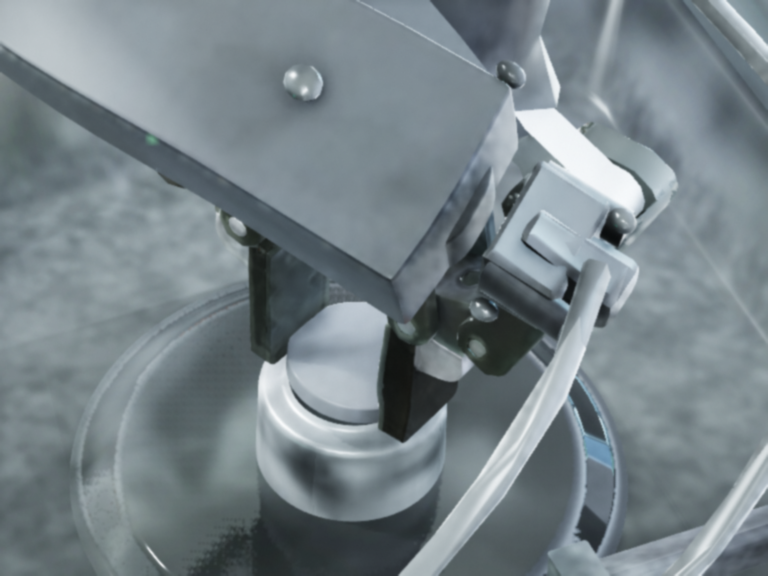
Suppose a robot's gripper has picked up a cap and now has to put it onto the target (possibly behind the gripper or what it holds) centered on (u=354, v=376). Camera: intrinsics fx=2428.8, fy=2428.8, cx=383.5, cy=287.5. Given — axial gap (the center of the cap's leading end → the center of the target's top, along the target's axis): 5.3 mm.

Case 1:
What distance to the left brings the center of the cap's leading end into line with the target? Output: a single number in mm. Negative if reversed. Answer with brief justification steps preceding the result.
Lower end at [359, 370], target at [354, 376]
Gap along the axis ≈ 5.3 mm
Pushed straight on, it lands at [359, 385]
Its miss has a component of 5.1 px to the right
Scale that way ≈ 4.25 px/mm
Offset = 5.1 / 4.25 = 1.2 mm
So: +1.2
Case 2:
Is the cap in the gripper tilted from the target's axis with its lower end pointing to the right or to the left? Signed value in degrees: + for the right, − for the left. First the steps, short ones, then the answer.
Lower end at [359, 370]
10 mm back along its center line: [362, 340]
If it were straight, that would be at [361, 341]
The difference has a component of 1.2 px to the right
At about 4.34 px/mm, that's 1.2 / 4.34 = 0.3 mm
Its upper end leans asin(0.3 / 10) = 2° that way, so its lower end points to the left
So: -2
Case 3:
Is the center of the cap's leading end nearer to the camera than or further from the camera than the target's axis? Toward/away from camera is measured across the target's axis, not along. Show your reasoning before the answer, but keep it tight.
Lower end at [359, 370], target at [354, 376]
Gap along the axis ≈ 5.3 mm
Pushed straight on, it lands at [359, 385]
Its miss has a component of 8.6 px nearer to the camera
Scale that way ≈ 3.16 px/mm
Offset = 8.6 / 3.16 = 2.7 mm
So: Nearer
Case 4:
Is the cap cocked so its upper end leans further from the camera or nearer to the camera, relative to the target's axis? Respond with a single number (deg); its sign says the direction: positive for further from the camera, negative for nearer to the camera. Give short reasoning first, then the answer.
If it were straight, the cap would be seen about 42° from end-on
It's seen about 43° from end-on
Its upper end leans 43 - 42 = 1° further from the camera, so its lower end points nearer to the camera
So: +1
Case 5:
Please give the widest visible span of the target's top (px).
139
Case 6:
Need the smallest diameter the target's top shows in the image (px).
102
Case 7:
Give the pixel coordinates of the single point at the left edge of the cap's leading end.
[285, 364]
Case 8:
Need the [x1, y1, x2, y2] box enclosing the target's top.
[285, 326, 423, 428]
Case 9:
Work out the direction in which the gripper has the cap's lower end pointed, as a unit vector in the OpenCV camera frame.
[-0.07, 0.71, 0.70]
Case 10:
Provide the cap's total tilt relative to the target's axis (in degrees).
2
